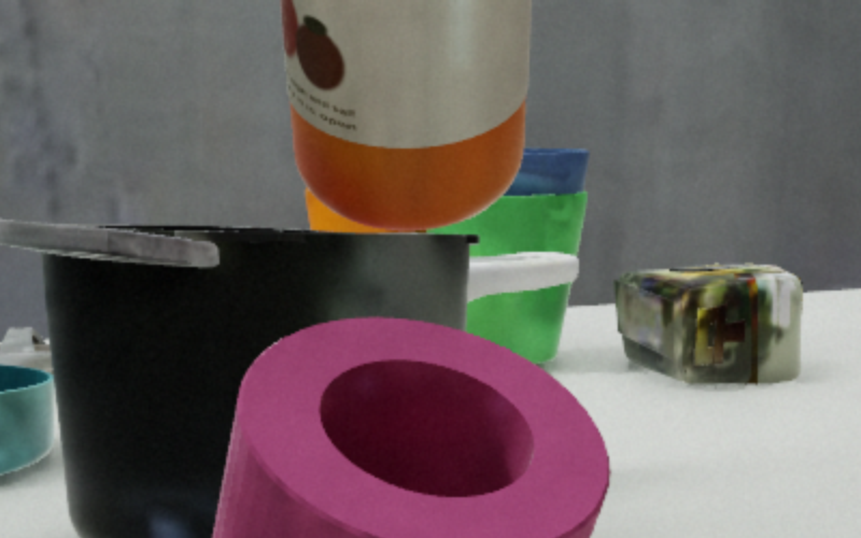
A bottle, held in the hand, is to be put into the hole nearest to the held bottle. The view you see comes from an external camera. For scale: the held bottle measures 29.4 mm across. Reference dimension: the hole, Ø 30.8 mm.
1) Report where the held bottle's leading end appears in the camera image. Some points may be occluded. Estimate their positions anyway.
(409, 183)
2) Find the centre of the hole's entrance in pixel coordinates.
(427, 425)
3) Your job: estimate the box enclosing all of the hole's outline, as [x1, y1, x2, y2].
[319, 360, 534, 497]
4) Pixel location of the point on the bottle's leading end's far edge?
(422, 130)
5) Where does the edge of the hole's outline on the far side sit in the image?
(441, 365)
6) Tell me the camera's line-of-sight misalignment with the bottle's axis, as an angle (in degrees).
56 degrees
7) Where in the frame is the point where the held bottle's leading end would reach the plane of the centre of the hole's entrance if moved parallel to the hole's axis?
(358, 394)
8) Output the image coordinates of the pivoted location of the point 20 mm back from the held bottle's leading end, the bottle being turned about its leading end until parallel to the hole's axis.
(444, 38)
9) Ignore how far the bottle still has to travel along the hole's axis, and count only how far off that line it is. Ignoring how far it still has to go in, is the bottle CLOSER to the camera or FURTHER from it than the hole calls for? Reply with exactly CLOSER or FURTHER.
FURTHER
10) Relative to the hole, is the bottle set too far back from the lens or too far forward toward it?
Too far back from the lens, 3.0 mm.
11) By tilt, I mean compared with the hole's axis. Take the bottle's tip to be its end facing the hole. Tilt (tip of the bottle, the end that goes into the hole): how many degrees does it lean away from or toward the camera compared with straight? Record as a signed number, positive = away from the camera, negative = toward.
8°
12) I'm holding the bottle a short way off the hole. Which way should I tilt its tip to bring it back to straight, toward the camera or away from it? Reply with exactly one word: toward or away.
toward
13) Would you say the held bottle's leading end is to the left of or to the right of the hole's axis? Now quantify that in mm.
left, 10.5 mm
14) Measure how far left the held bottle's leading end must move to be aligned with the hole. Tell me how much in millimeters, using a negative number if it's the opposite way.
-10.5
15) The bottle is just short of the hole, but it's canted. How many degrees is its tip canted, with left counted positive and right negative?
-12°
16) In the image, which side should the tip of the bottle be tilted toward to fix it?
Left
